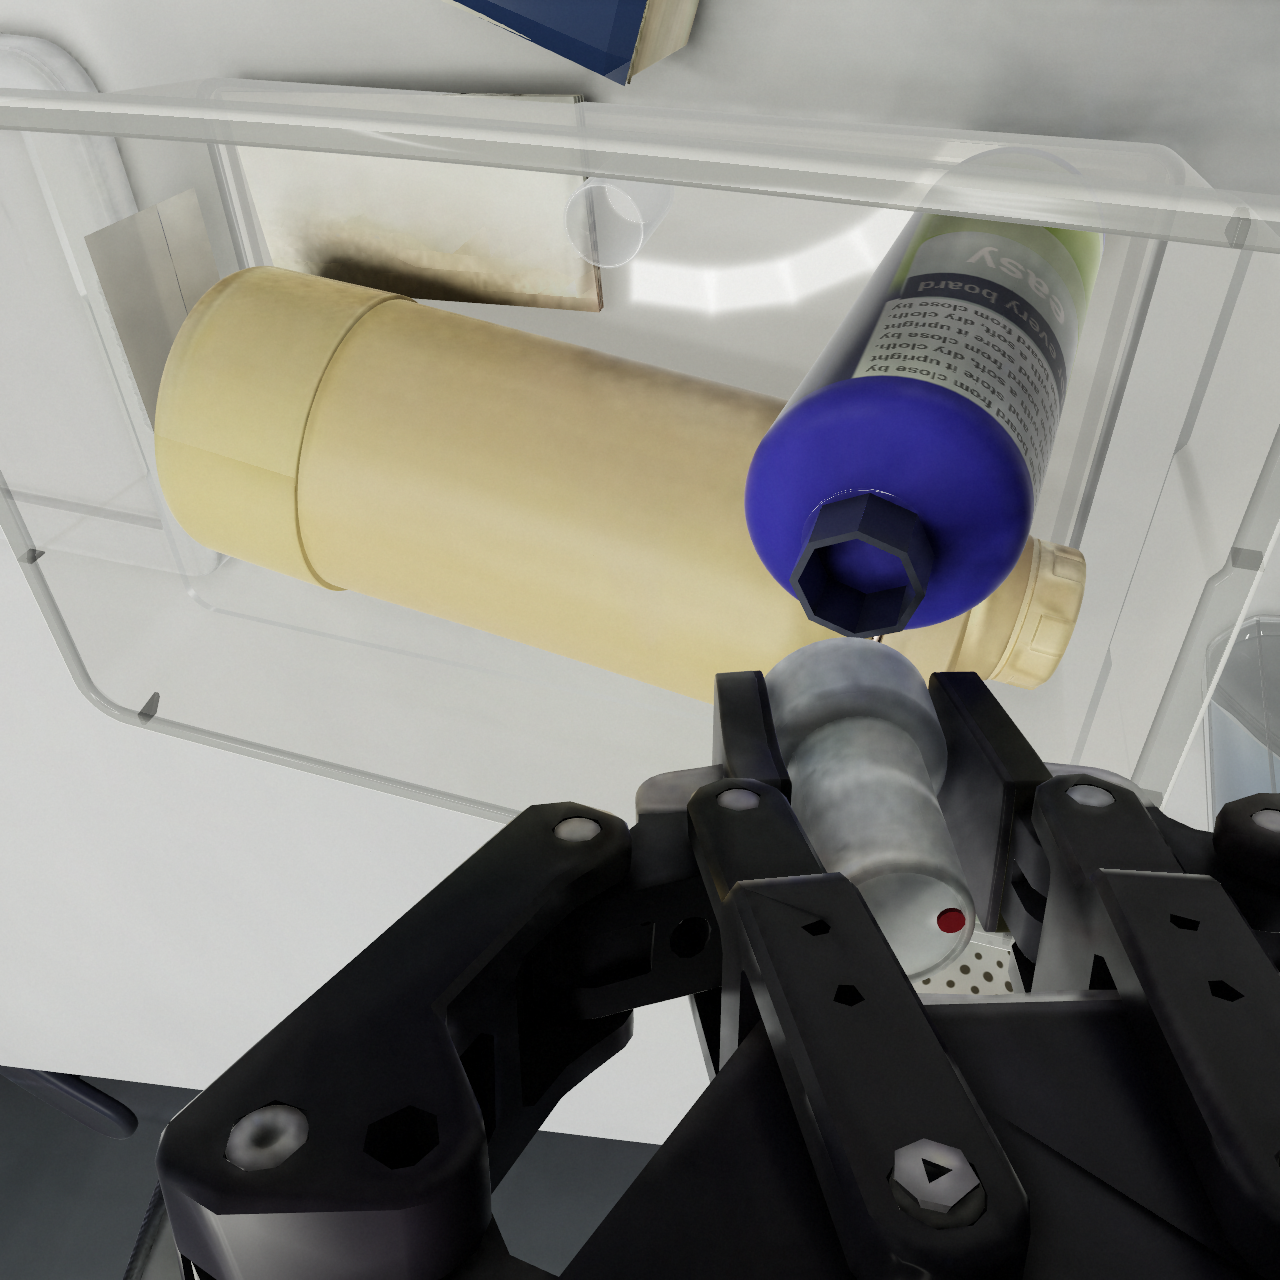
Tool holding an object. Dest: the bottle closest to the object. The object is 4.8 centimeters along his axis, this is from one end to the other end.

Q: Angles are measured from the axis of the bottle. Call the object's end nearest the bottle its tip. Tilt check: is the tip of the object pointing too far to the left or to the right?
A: left
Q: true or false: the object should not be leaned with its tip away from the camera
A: true
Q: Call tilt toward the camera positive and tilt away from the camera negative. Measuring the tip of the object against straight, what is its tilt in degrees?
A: -16.6°
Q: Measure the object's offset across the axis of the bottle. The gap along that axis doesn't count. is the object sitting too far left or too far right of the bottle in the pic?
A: too far right
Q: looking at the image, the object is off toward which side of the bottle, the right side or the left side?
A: the right side
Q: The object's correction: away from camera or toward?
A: Toward the camera.
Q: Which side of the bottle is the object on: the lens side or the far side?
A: the far side
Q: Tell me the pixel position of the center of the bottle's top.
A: [855, 587]
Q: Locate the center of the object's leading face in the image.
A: [838, 717]
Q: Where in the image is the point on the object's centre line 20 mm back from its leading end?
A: [864, 791]
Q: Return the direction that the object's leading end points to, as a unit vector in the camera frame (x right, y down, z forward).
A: [-0.02, -0.45, 0.89]
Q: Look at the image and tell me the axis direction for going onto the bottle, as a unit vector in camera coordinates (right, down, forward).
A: [0.32, -0.62, 0.72]
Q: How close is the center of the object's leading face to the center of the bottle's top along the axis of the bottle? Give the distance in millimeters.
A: 26 mm
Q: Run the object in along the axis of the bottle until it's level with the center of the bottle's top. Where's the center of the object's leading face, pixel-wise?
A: [868, 613]
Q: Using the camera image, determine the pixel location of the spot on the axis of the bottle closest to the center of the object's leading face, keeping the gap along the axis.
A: [824, 689]
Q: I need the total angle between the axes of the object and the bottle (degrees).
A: 23.8
